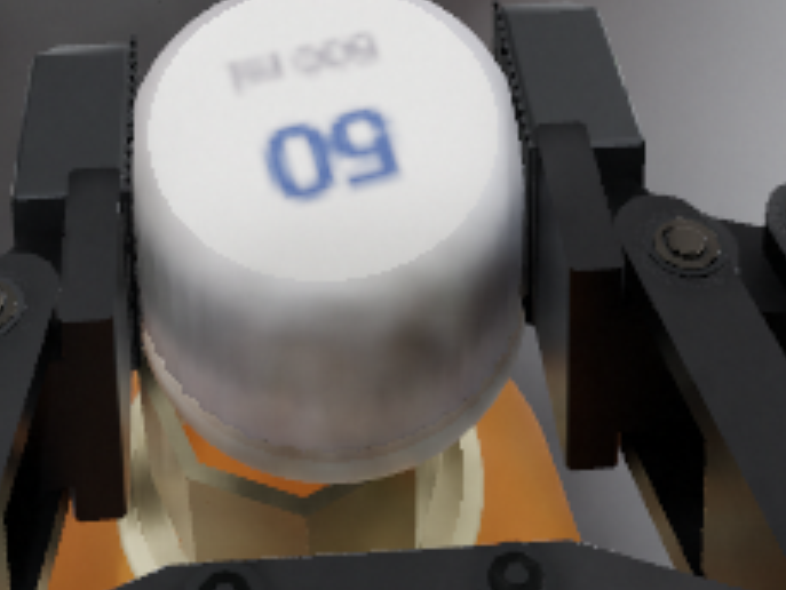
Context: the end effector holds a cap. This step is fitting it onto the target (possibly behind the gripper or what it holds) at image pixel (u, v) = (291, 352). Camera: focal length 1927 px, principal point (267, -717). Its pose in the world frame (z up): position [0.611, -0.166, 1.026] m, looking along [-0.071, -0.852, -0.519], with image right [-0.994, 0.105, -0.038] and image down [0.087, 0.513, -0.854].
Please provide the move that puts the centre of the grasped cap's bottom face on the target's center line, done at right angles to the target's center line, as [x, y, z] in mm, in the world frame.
[3.6, 0.0, 0.0]

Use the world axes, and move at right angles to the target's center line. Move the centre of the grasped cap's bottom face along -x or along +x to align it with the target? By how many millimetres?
4 mm +x

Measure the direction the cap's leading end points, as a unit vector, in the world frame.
[0.00, 0.07, -1.00]

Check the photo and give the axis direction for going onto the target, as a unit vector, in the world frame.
[0.00, 0.00, -1.00]

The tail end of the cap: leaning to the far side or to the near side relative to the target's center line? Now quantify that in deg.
4 degrees to the far side

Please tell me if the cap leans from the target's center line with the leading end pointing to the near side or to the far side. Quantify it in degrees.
4 degrees to the near side

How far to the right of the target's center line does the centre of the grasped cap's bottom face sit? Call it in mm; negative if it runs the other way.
4

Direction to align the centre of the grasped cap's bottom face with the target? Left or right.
Left

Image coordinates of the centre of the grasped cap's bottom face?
(331, 290)

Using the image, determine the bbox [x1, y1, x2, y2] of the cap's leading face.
[139, 128, 526, 484]

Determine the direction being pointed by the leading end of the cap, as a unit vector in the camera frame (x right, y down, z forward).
[0.05, 0.89, 0.46]

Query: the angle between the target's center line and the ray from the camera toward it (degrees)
30

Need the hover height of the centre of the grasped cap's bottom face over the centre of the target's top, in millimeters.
8

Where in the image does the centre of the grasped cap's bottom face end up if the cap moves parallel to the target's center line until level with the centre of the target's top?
(333, 347)

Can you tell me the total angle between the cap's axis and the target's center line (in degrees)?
4
